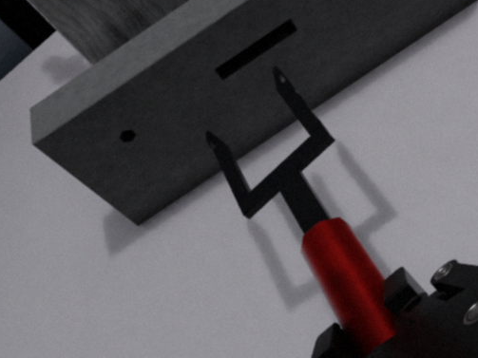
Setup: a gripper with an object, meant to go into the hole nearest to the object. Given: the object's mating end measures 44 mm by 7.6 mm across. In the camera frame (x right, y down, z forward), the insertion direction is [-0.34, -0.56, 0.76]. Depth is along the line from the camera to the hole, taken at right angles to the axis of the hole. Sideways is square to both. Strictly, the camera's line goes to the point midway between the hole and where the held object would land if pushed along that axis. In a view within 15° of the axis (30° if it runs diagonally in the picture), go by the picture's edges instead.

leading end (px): (242, 102)
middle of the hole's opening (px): (256, 49)
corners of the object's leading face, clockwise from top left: (204, 133), (275, 65), (280, 70), (210, 137)
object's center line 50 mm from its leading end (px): (285, 173)
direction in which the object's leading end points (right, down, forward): [-0.33, -0.50, 0.80]
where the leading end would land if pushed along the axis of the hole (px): (221, 66)

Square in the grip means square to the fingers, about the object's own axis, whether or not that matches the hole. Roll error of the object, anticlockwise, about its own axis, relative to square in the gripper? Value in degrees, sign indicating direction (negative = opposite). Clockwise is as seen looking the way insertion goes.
0

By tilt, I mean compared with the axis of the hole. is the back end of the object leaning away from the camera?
no

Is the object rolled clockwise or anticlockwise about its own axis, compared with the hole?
anticlockwise

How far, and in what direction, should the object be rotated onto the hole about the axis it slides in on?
12 degrees clockwise

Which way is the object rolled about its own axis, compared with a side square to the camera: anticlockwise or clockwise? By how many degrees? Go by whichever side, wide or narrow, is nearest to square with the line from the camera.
anticlockwise, 16°
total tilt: 4°
